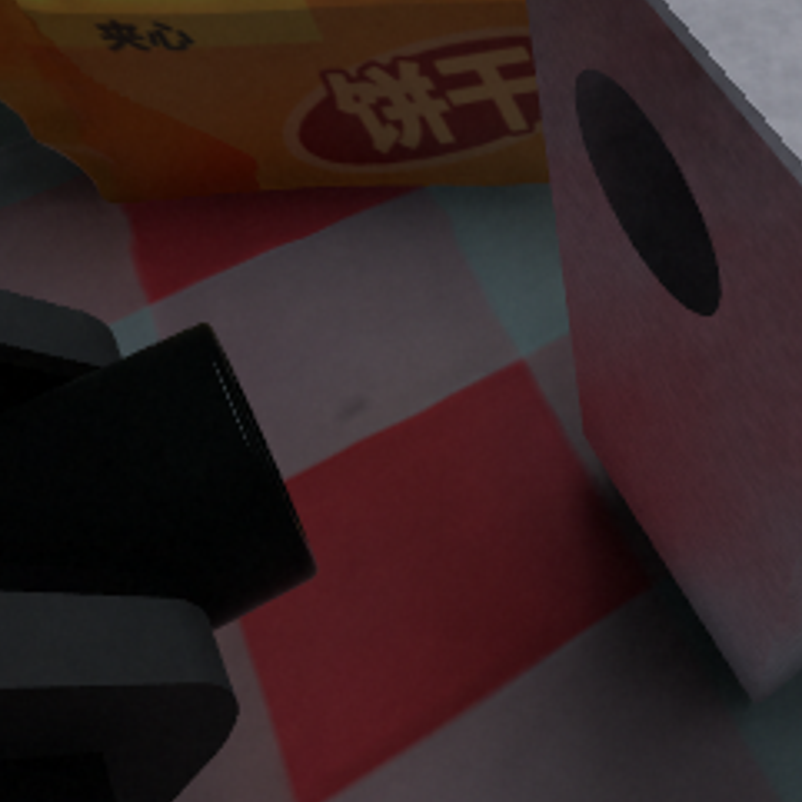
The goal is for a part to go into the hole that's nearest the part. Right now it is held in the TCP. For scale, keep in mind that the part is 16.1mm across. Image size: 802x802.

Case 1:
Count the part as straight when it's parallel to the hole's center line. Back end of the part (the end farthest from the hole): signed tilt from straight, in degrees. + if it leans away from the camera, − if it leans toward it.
-2°
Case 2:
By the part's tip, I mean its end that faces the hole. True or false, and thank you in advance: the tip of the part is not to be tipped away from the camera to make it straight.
True
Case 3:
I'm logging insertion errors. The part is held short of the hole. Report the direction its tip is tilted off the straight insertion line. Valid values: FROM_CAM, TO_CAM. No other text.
FROM_CAM
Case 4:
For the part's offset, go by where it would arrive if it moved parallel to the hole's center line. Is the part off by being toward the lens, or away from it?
Away from the lens, 1.4 mm.
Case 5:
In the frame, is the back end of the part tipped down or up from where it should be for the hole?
up
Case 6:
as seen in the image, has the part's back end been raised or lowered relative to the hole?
it's been raised.
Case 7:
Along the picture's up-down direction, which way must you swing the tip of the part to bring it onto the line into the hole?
Upward
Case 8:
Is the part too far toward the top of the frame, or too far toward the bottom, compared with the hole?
Too far toward the bottom
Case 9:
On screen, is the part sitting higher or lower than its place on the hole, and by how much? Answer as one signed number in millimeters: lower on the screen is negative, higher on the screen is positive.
-2.7 mm
